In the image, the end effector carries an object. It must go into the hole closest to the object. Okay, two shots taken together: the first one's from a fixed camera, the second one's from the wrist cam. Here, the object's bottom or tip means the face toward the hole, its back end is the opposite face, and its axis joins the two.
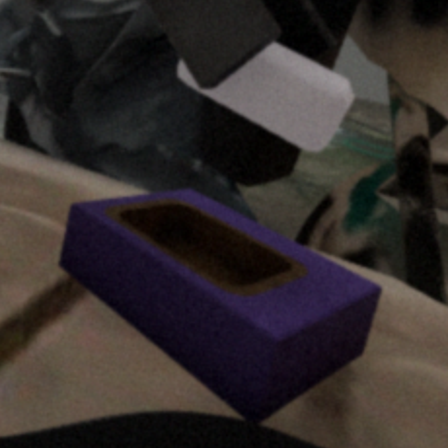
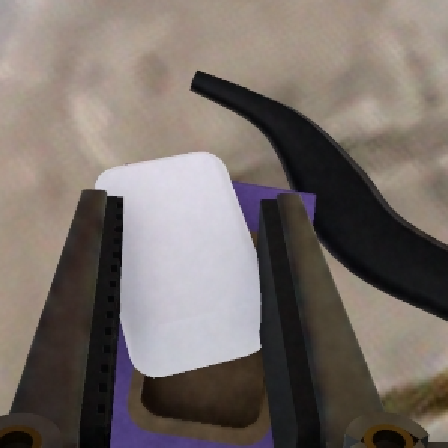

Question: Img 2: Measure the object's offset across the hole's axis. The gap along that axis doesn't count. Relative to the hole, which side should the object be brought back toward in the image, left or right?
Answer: Right
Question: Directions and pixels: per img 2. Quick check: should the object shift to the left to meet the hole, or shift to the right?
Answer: It should shift to the right.
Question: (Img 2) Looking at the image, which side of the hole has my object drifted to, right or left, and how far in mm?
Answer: Left, 8.4 mm
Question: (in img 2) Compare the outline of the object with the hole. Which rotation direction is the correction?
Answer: Clockwise
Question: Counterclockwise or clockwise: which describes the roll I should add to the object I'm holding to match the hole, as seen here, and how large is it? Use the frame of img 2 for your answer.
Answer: Clockwise, 24°.
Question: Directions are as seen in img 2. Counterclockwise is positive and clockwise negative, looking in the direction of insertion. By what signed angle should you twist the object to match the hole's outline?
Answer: -24°
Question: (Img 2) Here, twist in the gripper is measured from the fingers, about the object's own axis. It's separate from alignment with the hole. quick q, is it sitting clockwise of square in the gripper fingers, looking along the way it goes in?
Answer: no
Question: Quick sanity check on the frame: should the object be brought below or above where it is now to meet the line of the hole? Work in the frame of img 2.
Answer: Below
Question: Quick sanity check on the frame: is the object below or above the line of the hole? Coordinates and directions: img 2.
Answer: Above
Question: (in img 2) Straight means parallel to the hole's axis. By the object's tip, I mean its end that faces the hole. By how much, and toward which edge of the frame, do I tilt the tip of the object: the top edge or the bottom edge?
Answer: 15° toward the top edge
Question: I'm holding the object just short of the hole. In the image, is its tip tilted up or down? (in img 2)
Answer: Down
